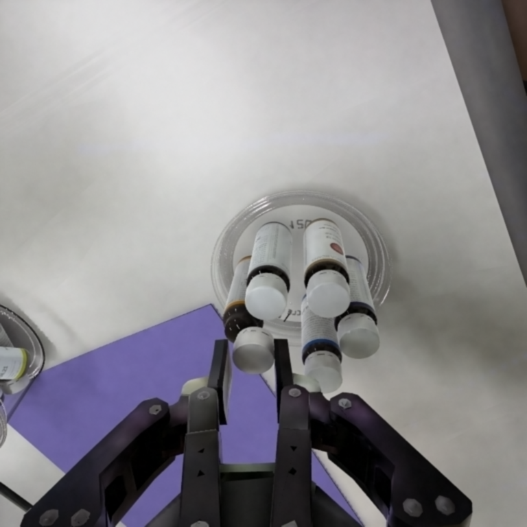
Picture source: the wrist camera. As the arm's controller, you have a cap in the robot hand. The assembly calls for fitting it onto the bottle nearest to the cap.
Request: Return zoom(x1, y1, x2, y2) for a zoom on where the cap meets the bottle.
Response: zoom(200, 290, 310, 400)
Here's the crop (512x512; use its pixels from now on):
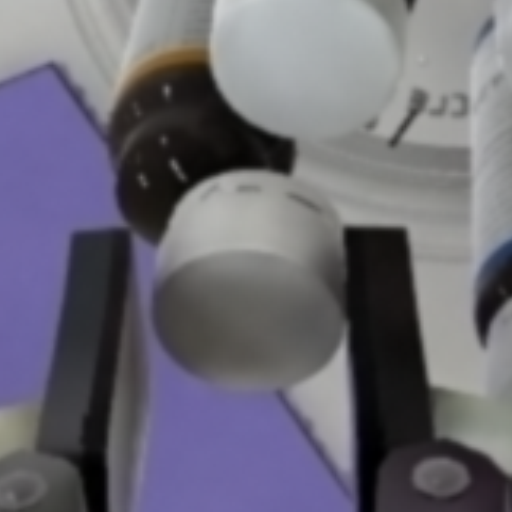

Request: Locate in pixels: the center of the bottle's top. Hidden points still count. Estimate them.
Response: [190, 198]

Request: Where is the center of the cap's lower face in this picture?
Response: [257, 239]

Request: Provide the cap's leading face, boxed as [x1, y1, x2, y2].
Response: [168, 168, 347, 307]

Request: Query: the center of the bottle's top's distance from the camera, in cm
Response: 22.8 cm

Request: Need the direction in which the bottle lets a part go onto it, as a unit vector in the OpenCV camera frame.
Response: [0.08, -0.50, 0.87]

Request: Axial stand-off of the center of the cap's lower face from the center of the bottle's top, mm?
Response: 9 mm

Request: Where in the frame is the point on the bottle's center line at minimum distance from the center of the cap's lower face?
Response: [180, 246]

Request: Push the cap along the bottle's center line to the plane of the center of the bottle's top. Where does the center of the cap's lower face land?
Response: [264, 190]

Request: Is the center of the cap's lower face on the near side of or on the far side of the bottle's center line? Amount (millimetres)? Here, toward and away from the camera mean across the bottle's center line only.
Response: near side, 3 mm

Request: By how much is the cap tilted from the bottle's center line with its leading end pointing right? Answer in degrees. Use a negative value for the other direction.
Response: -1
